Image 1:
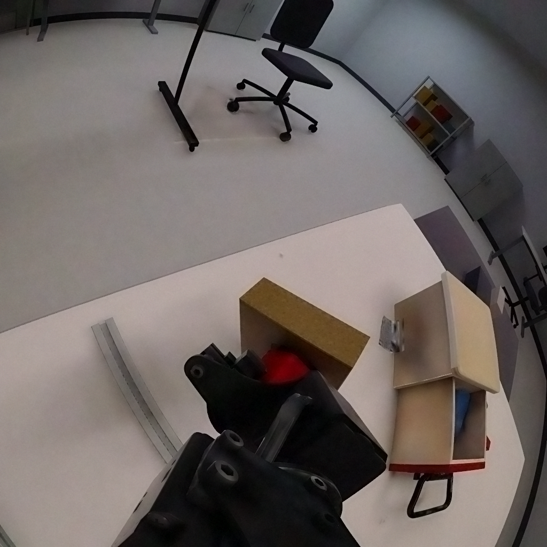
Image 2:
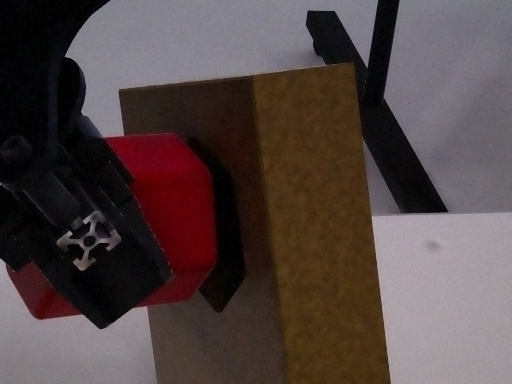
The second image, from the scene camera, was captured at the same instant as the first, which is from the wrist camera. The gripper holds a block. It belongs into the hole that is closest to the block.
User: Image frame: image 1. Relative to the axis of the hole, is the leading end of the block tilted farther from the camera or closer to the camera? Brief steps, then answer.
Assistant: If it were straight, the block would be seen about 64° from end-on
It's seen about 59° from end-on
Its rear end leans 64 - 59 = 5° closer to the camera, so its leading end points farther from the camera
Final answer: farther
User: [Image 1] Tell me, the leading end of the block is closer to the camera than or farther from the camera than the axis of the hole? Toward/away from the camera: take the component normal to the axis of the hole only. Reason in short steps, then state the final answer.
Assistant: Image 1: leading end at (290, 370), hole at (293, 366)
Image 2: leading end at (184, 216), hole at (205, 224)
Let g be the gap along the axis, d the offset away from image 1's camera, and s the offset to the right in image 1
s ≈ 0.0 mm
In image 1 it looks 3.6 mm out along the axis: 0.89 g + 0.46 d = 3.6
In image 2 it looks -3.0 mm across the axis (down is positive): 0.95 d + 0.3 s = -3.0
Solving: g = 5.7 mm, d = -3.2 mm
Final answer: closer
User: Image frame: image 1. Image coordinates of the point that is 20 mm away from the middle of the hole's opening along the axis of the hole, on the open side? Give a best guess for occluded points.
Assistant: (277, 386)
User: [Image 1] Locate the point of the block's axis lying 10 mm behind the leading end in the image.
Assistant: (282, 380)
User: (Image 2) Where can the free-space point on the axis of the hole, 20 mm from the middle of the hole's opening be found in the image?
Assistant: (133, 237)
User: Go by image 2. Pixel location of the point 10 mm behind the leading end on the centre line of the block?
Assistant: (148, 219)
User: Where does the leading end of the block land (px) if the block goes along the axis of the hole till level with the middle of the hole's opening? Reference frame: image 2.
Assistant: (204, 212)
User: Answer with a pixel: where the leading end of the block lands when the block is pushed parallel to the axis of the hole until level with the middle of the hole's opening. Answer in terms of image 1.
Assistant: (294, 364)
